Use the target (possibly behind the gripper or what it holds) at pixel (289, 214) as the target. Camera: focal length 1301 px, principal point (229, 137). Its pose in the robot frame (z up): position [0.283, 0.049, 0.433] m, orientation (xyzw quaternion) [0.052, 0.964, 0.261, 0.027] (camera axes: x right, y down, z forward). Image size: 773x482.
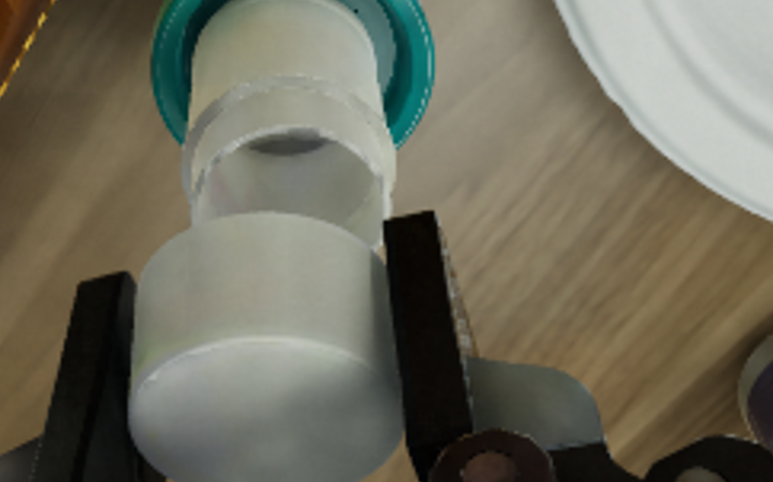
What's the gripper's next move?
Swing the held object's rear end 12° to the near side, pivoting on its leading end. Move the held object 4 mm right and 5 mm to the far side. Then guide it straight on.
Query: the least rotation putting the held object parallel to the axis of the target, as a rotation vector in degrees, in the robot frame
[12, -1, 0]
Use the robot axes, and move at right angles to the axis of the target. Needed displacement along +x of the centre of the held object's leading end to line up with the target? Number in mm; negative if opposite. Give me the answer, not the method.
-3
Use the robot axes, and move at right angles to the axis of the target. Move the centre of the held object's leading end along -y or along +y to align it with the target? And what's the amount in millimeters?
+y, 6 mm
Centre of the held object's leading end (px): (265, 300)
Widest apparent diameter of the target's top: 201 px
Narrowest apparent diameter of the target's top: 169 px
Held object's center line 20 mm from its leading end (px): (266, 434)
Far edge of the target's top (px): (290, 296)
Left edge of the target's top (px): (188, 215)
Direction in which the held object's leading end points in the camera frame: [0.01, -0.67, 0.74]
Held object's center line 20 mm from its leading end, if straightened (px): (264, 409)
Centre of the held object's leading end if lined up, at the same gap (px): (293, 333)
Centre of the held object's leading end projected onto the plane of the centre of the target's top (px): (265, 184)
